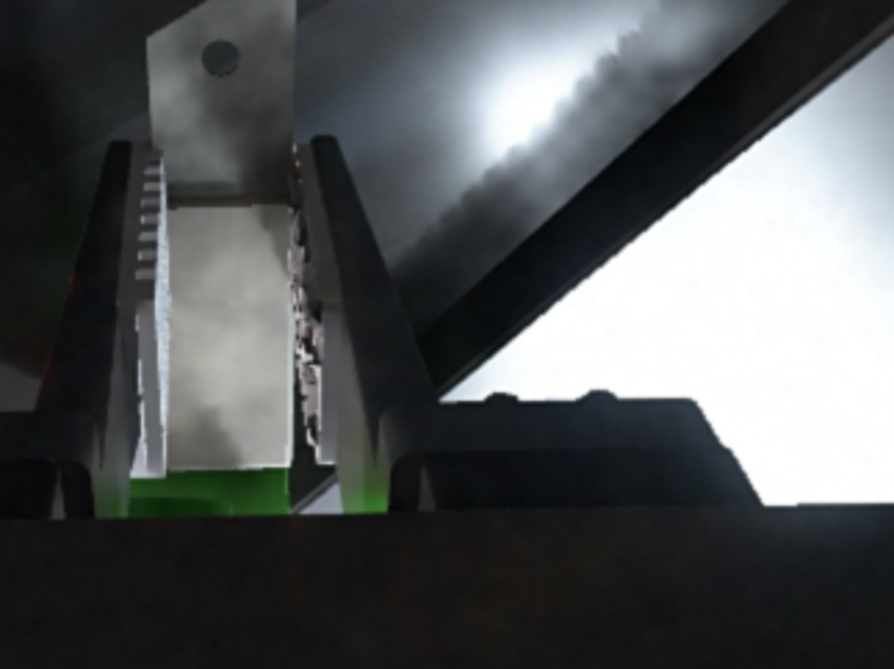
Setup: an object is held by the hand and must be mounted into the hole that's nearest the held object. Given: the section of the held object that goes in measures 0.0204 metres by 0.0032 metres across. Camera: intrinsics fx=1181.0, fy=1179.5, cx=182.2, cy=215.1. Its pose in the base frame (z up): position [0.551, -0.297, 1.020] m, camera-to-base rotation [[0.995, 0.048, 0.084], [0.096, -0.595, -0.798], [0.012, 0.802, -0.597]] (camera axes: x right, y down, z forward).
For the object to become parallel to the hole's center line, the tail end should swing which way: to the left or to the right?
Right

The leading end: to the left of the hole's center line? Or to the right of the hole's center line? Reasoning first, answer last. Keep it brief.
Leading end at (226, 469), hole at (162, 514)
Gap along the axis ≈ 8.4 mm
Pushed straight in, it lands at (219, 491)
Its miss has a component of 49.7 px to the right
Scale that way ≈ 6.24 px/mm
Offset = 49.7 / 6.24 = 8.0 mm
=> Right

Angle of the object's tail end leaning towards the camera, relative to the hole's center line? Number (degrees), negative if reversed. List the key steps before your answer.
If it were straight, the object would be seen about 26° from end-on
It's seen about 44° from end-on
Its tail end leans 44 - 26 = 18° further from the camera, so its leading end points nearer to the camera
=> -18

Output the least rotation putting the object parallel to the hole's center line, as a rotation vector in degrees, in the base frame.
[20, 0, -6]

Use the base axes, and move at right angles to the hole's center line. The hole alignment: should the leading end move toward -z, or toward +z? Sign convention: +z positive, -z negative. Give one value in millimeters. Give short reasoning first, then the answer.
Move to the right ≈ -8.0 mm, along [0.97, 0.00, 0.25]
Move further from the camera ≈ -6.4 mm, along [0.25, 0.00, -0.97]
z: -8.0 × 0.25 + -6.4 × -0.97 = 4.2 mm
=> +4.2

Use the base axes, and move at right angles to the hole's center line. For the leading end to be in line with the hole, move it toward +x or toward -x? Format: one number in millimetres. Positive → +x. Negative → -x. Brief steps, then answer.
Move to the right ≈ -8.0 mm, along [0.97, 0.00, 0.25]
Move further from the camera ≈ -6.4 mm, along [0.25, 0.00, -0.97]
x: -8.0 × 0.97 + -6.4 × 0.25 = -9.4 mm
=> -9.4

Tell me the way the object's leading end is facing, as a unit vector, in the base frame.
[0.10, -0.94, 0.34]

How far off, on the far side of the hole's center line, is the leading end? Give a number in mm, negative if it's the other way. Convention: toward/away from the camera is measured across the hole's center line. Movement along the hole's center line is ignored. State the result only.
+6.4

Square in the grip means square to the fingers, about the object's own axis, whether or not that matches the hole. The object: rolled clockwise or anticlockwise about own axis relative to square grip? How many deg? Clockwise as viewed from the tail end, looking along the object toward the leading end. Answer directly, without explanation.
1° anticlockwise
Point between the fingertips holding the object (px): (223, 216)
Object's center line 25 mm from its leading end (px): (228, 346)
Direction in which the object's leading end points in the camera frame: [0.01, 0.83, 0.55]
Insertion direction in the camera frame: [-0.10, 0.60, 0.80]
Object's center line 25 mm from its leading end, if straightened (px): (248, 393)
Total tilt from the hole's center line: 21°
